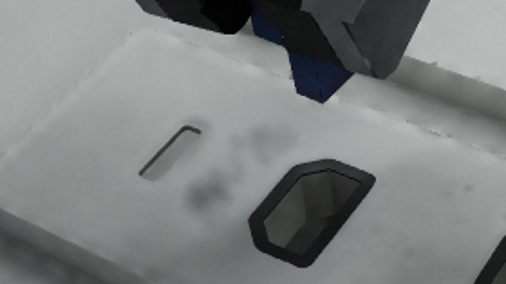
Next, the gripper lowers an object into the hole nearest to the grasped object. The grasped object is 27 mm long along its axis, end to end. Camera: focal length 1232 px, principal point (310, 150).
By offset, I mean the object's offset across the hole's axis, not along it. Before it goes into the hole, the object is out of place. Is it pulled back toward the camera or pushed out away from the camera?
Pushed out
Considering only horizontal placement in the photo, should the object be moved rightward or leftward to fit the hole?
It should be moved leftward.
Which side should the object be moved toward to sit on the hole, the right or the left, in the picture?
left
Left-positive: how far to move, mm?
6.9 mm
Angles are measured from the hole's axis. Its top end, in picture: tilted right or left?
left
